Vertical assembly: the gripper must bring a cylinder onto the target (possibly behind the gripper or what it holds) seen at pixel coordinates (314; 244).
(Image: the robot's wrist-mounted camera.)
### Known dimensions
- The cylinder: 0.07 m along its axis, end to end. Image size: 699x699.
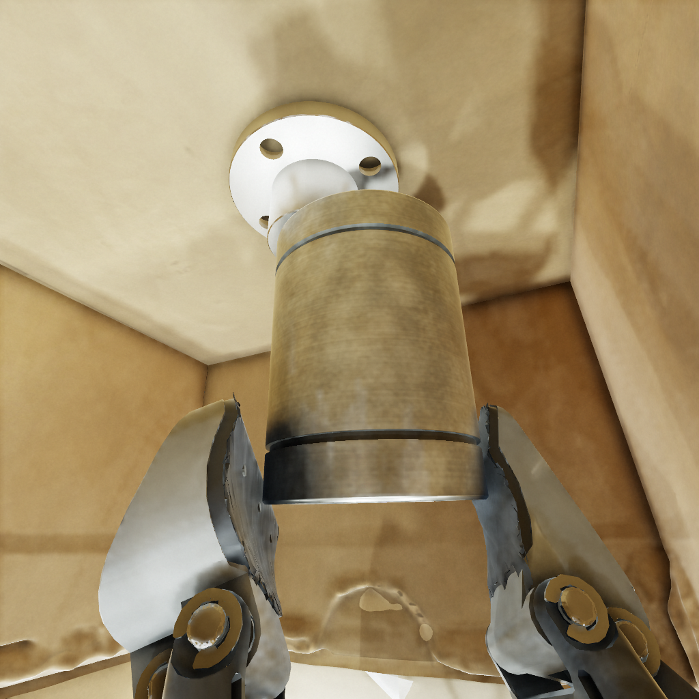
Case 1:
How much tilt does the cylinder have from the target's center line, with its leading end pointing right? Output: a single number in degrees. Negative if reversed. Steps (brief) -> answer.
Leading end at (363, 251)
50 mm back along its center line: (370, 417)
If it were straight, that would be at (370, 413)
The difference has a component of 0.7 px right
At about 4.02 px/mm, that's 0.7 / 4.02 = 0.2 mm
Its rear end leans asin(0.2 / 50) = 0° that way
=> 0
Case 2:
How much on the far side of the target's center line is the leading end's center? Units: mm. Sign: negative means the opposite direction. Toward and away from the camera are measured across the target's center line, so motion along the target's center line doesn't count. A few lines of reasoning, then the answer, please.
Leading end at (363, 251), target at (314, 244)
Gap along the axis ≈ 3.9 mm
Pushed straight on, it lands at (363, 241)
Its miss has a component of 2.4 px closer to the camera
Scale that way ≈ 2.25 px/mm
Offset = 2.4 / 2.25 = 1.1 mm
=> -1.1
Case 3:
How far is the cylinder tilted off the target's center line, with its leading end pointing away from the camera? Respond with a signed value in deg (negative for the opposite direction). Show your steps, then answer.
If it were straight, the cylinder would be seen about 50° from end-on
It's seen about 54° from end-on
Its rear end leans 54 - 50 = 4° farther from the camera, so its leading end points closer to the camera
=> -4
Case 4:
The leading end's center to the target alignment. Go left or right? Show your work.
Leading end at (363, 251), target at (314, 244)
Gap along the axis ≈ 3.9 mm
Pushed straight on, it lands at (363, 241)
Its miss has a component of 49.1 px right
Scale that way ≈ 3.27 px/mm
Offset = 49.1 / 3.27 = 15.0 mm
=> Left
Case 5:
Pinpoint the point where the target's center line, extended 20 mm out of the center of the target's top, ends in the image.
(312, 299)
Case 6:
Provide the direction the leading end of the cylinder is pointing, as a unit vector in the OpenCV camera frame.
[-0.02, -0.93, 0.37]
